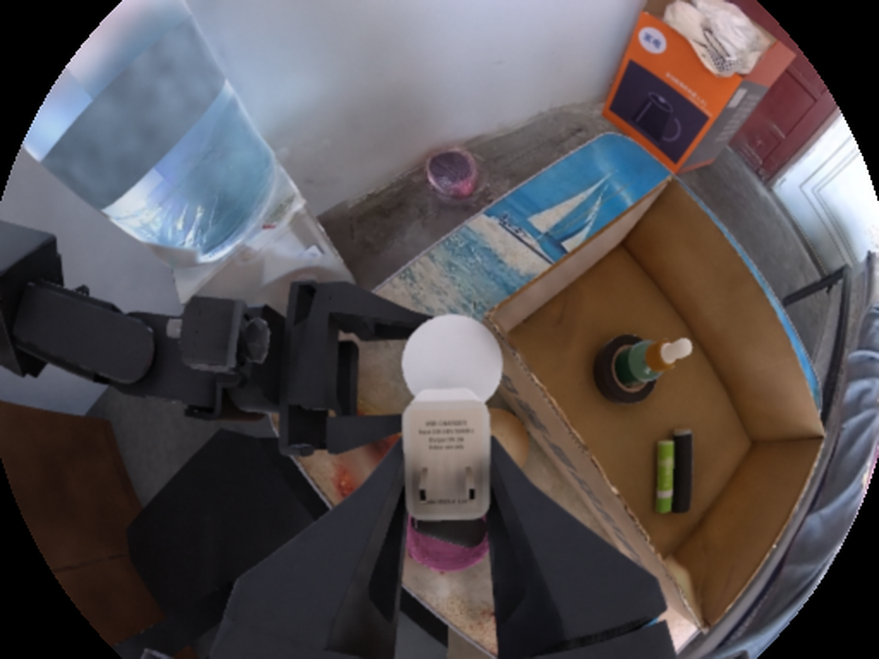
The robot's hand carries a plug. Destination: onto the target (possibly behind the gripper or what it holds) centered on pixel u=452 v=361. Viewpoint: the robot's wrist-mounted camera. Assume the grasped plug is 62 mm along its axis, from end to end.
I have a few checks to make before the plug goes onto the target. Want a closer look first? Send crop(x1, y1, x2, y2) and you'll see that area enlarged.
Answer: crop(260, 180, 630, 550)
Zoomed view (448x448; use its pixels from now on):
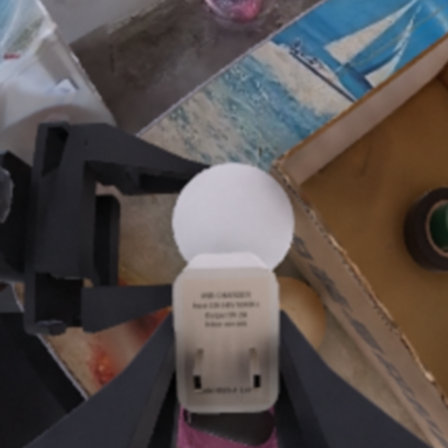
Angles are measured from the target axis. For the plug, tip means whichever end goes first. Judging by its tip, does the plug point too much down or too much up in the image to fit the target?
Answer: up
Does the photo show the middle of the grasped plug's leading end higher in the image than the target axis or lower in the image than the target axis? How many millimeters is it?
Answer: 34.0 mm lower
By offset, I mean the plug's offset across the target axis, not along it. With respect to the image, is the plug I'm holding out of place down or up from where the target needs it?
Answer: down
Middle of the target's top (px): [233, 220]
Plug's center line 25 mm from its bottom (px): [226, 322]
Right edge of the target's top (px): [294, 219]
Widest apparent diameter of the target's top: 121 px
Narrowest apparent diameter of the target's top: 118 px
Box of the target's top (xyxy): [173, 162, 293, 281]
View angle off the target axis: 10°
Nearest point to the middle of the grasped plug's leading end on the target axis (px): [233, 215]
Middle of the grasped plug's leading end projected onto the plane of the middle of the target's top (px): [226, 304]
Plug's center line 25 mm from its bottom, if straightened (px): [226, 309]
